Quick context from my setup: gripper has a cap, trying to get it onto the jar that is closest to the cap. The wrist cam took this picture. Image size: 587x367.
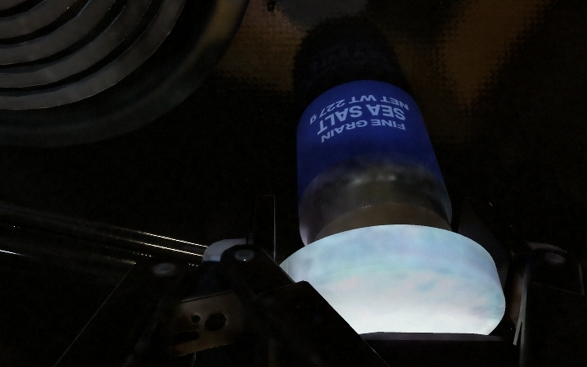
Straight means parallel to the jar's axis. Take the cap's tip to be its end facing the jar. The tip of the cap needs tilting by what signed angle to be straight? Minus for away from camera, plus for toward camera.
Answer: -7°

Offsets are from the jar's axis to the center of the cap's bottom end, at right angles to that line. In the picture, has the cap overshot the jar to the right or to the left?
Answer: It has overshot to the left.

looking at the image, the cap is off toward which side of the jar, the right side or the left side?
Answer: the left side

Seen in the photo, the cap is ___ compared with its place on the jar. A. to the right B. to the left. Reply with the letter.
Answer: B

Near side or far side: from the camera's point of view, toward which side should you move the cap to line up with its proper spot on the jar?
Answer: Far side

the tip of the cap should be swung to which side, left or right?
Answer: left

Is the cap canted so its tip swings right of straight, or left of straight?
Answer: Right

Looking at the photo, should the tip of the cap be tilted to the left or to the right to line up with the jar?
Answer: To the left.
